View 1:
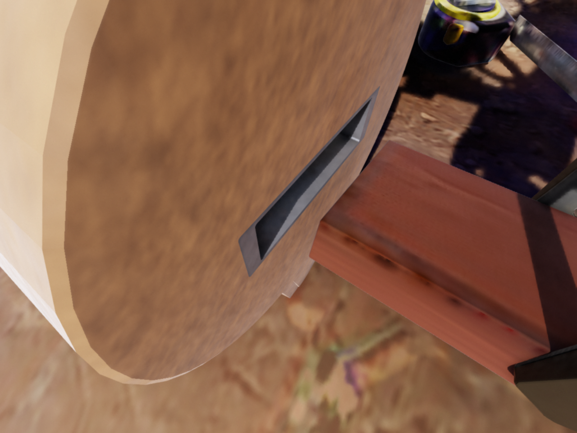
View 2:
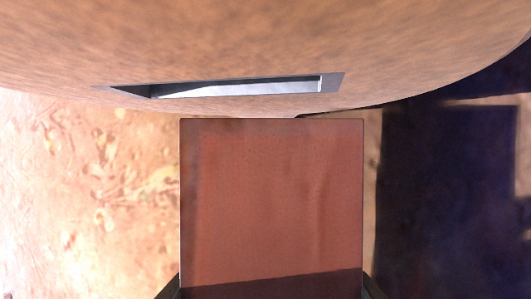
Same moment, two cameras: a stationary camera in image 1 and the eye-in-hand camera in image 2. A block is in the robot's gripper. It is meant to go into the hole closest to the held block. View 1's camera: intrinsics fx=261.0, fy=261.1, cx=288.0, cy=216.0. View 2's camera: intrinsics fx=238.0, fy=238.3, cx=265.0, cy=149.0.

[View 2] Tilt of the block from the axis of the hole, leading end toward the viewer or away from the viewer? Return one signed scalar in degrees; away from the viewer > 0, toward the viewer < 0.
0

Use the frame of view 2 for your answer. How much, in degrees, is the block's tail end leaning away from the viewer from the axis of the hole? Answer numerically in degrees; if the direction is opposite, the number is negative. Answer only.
0

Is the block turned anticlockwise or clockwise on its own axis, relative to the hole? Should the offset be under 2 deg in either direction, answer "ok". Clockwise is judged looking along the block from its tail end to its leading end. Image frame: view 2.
Clockwise

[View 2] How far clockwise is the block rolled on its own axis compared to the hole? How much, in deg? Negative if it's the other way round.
+11

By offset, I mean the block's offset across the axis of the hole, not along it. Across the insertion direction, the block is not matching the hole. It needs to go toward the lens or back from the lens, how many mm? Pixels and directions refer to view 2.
Toward the lens, 12.1 mm.

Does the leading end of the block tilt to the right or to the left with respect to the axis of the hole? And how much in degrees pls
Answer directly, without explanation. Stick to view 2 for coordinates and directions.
0 deg

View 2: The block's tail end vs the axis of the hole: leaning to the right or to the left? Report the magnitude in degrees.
0 deg

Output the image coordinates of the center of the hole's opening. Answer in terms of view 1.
(321, 171)

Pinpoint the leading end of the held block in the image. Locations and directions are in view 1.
(353, 190)

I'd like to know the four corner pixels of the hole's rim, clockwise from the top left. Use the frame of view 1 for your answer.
(372, 96), (359, 141), (261, 260), (254, 225)

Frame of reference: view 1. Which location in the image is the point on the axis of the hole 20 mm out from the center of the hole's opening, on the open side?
(381, 201)

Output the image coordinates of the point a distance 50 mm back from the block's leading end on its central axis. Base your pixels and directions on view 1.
(494, 260)

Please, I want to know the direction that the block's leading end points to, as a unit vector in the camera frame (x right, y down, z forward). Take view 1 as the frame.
[-0.82, -0.48, 0.31]

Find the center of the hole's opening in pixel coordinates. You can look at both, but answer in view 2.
(217, 89)

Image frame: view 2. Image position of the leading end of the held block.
(270, 120)

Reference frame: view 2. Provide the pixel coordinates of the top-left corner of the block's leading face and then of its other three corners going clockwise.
(178, 117), (365, 117), (346, 122), (194, 122)

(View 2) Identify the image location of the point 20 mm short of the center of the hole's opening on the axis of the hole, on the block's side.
(217, 153)

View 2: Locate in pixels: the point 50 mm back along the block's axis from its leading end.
(270, 254)

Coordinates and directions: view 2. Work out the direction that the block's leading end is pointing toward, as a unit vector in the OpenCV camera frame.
[0.00, -1.00, -0.02]

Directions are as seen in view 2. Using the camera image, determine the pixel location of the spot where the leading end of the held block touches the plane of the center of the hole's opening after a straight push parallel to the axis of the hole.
(271, 98)

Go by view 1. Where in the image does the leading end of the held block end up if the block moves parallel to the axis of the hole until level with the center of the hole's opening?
(334, 181)
